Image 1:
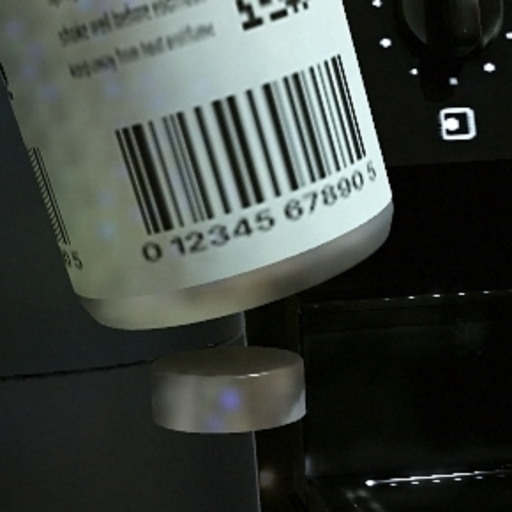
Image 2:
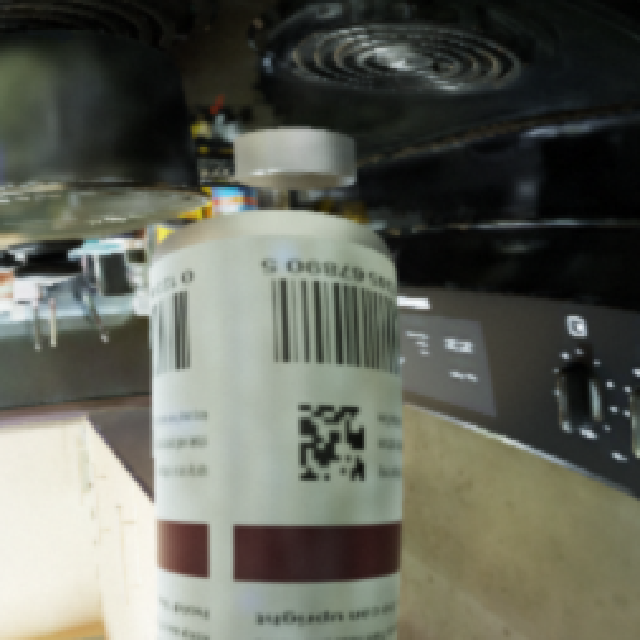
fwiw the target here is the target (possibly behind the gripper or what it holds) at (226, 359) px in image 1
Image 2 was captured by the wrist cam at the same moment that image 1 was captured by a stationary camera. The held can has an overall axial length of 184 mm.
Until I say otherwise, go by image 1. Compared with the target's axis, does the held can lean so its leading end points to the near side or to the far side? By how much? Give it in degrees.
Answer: 6.9° to the far side
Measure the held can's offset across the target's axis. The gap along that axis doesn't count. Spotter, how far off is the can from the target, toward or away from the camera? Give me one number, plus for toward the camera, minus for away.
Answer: +5.3 mm
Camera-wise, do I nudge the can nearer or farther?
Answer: farther
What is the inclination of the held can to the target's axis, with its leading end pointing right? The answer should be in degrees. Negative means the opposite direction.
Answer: 13.5
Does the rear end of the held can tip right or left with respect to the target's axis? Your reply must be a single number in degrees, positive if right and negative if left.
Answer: -13.5
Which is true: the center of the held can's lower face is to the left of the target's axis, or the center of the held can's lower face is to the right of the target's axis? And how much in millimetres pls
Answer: 3.0 mm right
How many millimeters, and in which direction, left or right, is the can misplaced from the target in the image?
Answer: 3.0 mm, right
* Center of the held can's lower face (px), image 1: x=240, y=272
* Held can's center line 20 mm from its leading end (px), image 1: x=205, y=154
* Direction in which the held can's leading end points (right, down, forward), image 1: [0.29, 0.92, 0.26]
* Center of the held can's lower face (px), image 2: x=271, y=248
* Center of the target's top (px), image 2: x=296, y=182
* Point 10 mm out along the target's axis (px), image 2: x=298, y=226
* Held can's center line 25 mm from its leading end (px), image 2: x=276, y=358
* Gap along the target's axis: 15.2 mm
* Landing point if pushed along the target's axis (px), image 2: x=267, y=182
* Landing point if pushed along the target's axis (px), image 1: x=244, y=364
